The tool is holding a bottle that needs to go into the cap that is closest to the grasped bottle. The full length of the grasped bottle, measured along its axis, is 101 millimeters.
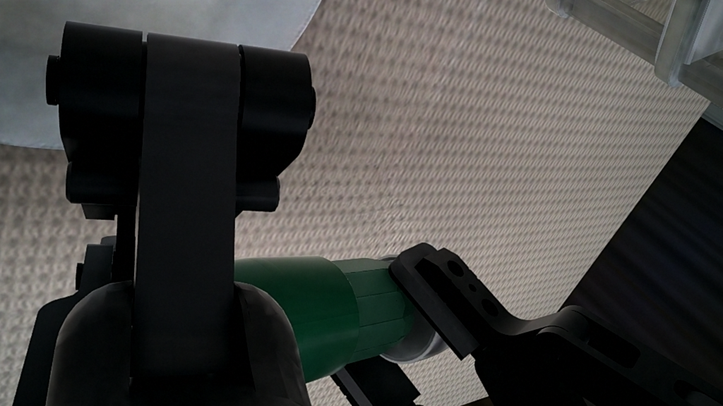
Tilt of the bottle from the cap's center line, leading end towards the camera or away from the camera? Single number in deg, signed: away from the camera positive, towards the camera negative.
0.2
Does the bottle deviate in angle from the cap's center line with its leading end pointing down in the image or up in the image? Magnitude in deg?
Down, 0.3 degrees
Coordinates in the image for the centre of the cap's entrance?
(395, 309)
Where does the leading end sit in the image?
(382, 303)
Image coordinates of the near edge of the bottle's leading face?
(415, 296)
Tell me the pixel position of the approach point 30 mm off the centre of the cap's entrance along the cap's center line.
(335, 321)
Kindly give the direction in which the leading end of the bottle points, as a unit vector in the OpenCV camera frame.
[0.67, 0.00, 0.74]
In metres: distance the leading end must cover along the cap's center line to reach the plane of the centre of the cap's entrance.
0.007 m
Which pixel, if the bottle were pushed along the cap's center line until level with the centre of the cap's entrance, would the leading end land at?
(394, 301)
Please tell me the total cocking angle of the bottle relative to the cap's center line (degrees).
0.4 degrees
